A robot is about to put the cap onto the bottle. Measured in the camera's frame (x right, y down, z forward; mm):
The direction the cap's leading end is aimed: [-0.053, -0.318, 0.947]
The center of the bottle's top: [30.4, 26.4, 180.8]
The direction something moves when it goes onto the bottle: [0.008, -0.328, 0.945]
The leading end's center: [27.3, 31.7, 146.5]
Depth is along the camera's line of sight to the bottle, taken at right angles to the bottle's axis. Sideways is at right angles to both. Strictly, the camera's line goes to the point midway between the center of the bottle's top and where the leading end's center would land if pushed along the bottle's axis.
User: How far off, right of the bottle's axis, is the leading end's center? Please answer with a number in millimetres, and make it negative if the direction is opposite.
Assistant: -0.6
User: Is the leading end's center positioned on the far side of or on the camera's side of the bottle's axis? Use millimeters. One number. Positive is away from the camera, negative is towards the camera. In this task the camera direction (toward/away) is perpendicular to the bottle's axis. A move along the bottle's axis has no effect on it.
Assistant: -6.8
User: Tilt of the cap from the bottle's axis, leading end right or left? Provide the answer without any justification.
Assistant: left
